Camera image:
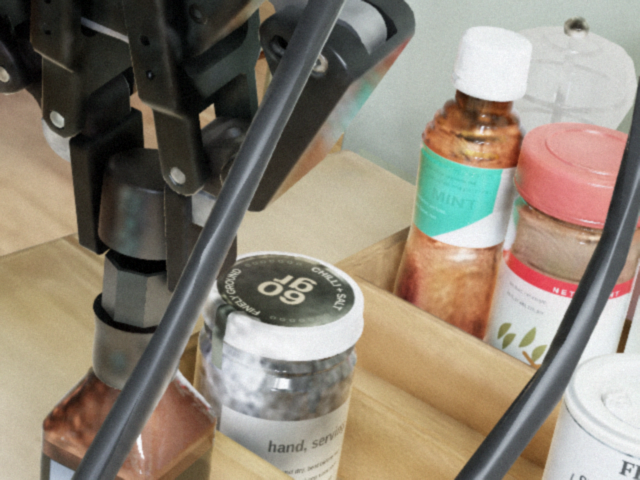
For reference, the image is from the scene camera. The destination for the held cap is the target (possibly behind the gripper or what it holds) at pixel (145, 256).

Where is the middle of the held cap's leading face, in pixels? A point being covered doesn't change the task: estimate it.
[147, 236]

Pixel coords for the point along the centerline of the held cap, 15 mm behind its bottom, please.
[154, 186]

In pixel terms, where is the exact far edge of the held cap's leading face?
[148, 215]

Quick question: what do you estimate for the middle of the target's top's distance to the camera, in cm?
39.9 cm

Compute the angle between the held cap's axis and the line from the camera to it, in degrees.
63°

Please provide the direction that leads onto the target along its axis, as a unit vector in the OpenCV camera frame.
[-0.13, 0.87, 0.47]

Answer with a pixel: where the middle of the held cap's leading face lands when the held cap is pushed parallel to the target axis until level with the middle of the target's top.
[145, 257]

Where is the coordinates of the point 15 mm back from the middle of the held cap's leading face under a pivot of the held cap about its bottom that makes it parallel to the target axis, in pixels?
[151, 186]

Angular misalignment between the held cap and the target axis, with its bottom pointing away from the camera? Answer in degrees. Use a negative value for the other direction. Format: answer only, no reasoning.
-2

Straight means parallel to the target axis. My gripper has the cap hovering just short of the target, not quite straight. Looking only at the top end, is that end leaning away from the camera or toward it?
Away from the camera.

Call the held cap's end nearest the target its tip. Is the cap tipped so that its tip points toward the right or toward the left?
Its tip points toward the left.

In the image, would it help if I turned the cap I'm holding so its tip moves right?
Yes
